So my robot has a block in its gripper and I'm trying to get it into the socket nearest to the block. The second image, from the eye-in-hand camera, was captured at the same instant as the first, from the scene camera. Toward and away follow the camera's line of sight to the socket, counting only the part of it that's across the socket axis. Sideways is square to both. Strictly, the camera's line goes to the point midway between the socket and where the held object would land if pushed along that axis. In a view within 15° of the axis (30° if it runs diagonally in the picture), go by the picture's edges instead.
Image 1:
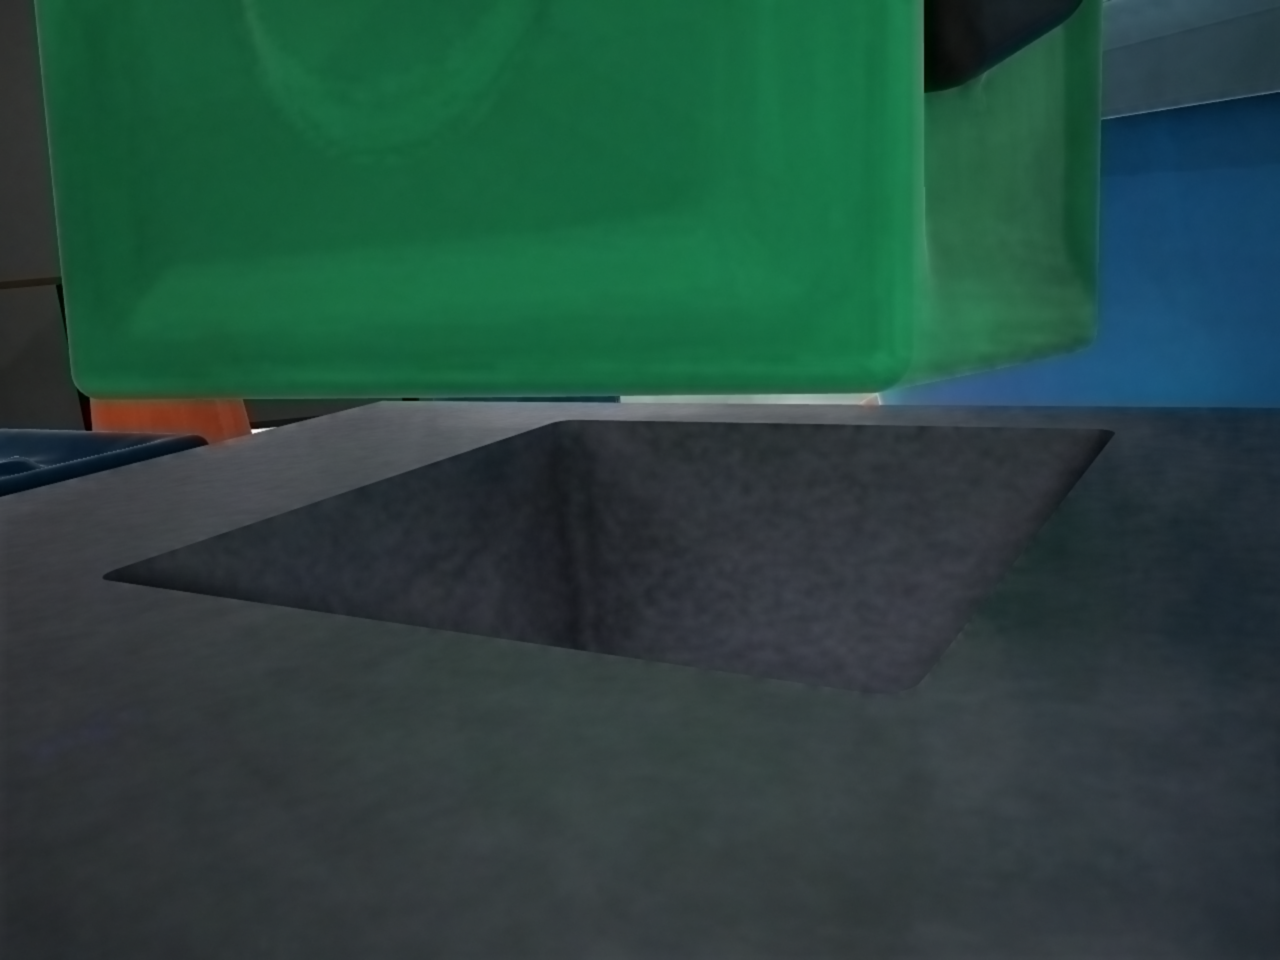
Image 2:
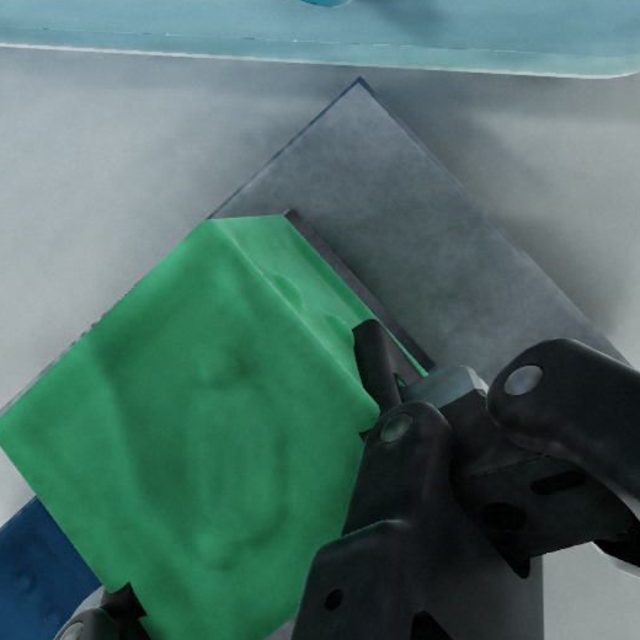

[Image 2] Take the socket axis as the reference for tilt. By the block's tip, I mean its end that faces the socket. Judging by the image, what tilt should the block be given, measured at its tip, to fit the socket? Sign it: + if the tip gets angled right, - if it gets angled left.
-6°

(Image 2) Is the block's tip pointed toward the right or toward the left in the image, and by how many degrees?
Toward the right, 6°

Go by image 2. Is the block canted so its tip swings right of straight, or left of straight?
Right

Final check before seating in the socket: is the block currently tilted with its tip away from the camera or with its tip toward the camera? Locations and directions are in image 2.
It is tilted with its tip 2° away from the camera.

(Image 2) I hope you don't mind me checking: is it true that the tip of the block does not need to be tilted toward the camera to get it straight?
No

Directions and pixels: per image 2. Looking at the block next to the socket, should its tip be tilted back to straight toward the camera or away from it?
Its tip should be tilted back toward the camera.
